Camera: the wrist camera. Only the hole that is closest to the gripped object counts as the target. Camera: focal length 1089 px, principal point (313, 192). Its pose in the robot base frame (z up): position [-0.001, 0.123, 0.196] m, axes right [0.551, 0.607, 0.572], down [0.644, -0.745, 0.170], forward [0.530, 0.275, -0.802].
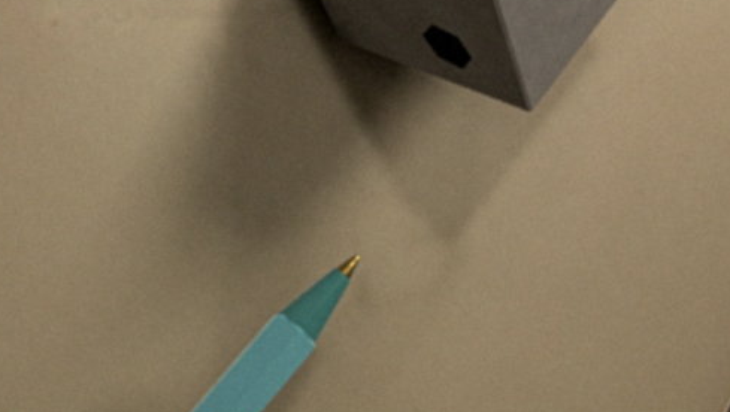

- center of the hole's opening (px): (447, 47)
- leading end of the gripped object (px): (357, 256)
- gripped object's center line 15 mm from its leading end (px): (289, 336)
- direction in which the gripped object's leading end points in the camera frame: [0.64, -0.73, 0.23]
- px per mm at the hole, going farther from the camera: 3.0
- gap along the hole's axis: 32.4 mm
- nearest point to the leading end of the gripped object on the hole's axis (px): (314, 211)
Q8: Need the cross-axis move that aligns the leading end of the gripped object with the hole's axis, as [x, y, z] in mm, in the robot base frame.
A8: [-9.5, 0.0, -1.6]
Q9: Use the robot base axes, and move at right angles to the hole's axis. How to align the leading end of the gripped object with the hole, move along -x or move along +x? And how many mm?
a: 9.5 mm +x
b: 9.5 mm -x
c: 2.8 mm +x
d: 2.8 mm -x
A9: b
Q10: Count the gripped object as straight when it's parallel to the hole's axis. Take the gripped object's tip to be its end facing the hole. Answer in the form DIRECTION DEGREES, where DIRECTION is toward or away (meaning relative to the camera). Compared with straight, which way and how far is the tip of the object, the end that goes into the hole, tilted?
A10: toward 3
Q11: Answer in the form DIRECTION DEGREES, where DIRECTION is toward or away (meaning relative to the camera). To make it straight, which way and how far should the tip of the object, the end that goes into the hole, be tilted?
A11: away 3
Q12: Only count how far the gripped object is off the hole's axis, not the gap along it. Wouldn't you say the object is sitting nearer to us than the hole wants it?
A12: No
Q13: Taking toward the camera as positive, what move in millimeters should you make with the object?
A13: 4.3 mm
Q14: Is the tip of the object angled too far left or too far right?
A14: Too far right
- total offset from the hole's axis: 9.7 mm
